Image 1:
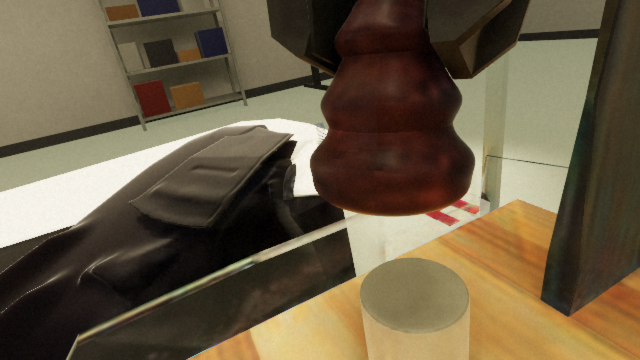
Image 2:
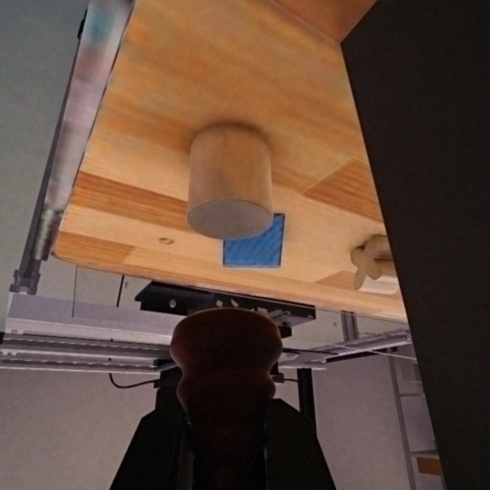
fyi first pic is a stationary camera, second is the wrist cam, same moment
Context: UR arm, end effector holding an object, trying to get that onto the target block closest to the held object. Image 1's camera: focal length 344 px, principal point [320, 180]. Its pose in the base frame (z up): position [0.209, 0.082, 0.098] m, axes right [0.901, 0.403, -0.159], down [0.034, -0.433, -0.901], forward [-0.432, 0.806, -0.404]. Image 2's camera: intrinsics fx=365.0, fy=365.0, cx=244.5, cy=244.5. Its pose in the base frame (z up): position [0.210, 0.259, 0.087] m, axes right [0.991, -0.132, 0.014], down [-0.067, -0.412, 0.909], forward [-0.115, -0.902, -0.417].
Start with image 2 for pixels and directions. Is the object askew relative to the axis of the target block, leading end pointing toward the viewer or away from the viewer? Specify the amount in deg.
10° away
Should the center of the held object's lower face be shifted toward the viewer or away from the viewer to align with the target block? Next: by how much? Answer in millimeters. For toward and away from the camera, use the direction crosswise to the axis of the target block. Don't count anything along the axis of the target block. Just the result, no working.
7.0 mm toward
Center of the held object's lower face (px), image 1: [388, 194]
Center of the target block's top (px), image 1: [412, 289]
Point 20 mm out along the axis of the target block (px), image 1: [407, 226]
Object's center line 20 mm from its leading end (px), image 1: [388, 100]
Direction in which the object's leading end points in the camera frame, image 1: [0.06, 0.96, 0.28]
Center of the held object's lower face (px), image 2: [226, 324]
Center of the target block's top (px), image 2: [230, 222]
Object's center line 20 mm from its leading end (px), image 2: [226, 392]
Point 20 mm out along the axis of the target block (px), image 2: [230, 280]
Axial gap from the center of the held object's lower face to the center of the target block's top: 32.2 mm
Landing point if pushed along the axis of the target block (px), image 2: [227, 232]
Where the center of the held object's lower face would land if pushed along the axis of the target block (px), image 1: [398, 305]
